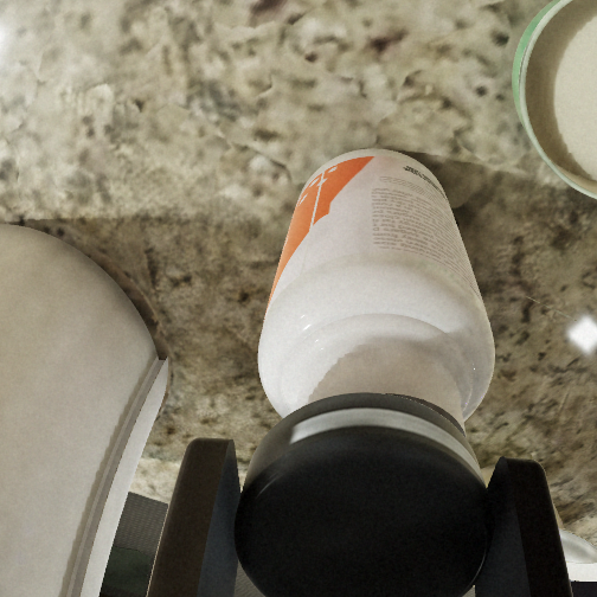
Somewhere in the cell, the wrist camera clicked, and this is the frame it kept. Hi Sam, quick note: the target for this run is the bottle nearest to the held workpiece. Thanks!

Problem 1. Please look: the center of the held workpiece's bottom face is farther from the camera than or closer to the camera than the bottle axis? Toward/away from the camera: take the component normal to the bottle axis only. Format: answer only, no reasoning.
farther

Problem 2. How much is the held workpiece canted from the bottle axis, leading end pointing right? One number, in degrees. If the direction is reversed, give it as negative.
-1

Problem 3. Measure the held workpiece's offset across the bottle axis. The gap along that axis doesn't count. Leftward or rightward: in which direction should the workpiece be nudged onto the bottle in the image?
Rightward

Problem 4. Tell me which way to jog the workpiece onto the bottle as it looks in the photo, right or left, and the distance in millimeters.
Right, 3.0 millimeters

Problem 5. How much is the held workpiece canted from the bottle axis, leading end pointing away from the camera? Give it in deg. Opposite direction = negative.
18

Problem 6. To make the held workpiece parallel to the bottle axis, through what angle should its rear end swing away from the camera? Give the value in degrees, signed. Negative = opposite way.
18
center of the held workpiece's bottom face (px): (363, 497)
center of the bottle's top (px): (380, 456)
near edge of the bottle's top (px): (379, 392)
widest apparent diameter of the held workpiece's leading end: 234 px
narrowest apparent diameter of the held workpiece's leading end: 186 px
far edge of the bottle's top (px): (380, 505)
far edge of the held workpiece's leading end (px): (367, 577)
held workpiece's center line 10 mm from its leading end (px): (365, 537)
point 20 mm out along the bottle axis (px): (383, 556)
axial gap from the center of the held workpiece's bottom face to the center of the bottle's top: 8.3 mm
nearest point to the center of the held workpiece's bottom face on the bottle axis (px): (381, 495)
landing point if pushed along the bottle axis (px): (363, 459)
